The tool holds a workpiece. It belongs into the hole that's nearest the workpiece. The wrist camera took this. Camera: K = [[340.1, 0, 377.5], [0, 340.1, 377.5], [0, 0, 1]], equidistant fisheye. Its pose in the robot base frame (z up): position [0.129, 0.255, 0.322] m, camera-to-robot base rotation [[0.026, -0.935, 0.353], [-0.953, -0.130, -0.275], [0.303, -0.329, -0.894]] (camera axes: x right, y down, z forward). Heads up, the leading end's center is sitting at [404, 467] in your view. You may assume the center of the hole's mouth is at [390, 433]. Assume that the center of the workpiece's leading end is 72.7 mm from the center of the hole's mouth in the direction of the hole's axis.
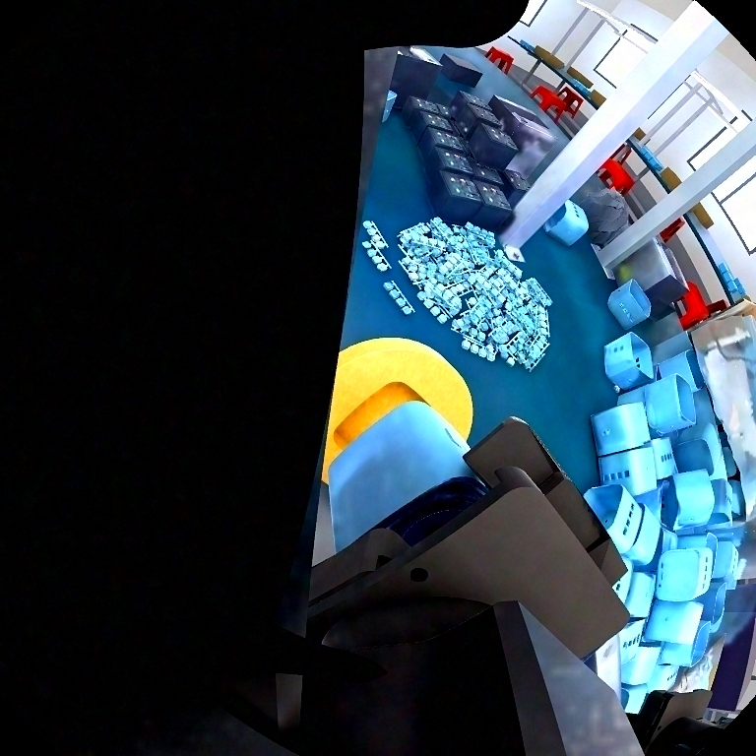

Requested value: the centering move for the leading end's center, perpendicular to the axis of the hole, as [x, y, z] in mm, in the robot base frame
[-16.4, -15.3, -16.0]
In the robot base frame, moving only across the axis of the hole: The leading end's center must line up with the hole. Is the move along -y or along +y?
-y
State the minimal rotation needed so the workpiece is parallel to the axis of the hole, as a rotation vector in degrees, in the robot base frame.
[1, -1, 1]
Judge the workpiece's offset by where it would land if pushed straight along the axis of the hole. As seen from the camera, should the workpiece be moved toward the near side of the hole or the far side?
far
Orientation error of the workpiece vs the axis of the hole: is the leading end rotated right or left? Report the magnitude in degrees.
Right, 1°
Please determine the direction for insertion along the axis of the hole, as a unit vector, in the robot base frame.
[0.70, 0.00, -0.72]
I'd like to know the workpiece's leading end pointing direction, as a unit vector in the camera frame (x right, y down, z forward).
[-0.17, -0.39, 0.90]
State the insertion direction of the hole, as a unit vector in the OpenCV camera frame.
[-0.20, -0.42, 0.89]
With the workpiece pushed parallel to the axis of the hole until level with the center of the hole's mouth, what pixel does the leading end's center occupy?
[379, 407]
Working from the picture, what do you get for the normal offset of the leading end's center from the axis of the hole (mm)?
27.5 mm
